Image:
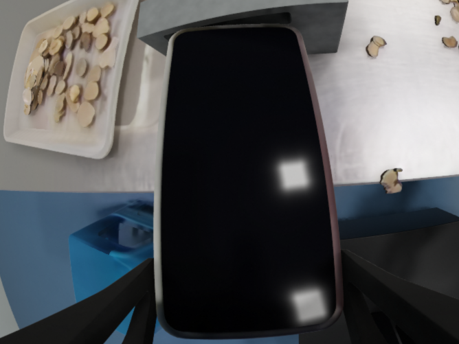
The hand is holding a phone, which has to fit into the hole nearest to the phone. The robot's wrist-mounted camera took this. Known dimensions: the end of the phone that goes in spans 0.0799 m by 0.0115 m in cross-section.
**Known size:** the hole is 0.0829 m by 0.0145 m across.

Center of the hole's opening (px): (225, 27)
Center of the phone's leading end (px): (235, 29)
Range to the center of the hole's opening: 16.9 cm
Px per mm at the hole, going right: 1.6
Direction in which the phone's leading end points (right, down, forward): [-0.05, -0.95, 0.32]
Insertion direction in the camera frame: [-0.05, -1.00, 0.00]
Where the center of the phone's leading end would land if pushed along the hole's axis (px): (234, 25)
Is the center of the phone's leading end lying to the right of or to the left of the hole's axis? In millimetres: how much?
6 mm right
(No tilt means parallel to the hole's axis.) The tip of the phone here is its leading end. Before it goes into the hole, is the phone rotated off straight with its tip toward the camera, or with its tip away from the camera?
It's rotated with its tip away from the camera.
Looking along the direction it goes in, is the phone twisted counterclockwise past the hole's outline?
No.
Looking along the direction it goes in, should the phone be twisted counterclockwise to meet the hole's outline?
Yes.
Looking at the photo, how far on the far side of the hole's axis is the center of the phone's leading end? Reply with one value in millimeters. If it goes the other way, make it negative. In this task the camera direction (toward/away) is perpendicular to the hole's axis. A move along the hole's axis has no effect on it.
-2
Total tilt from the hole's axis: 19°
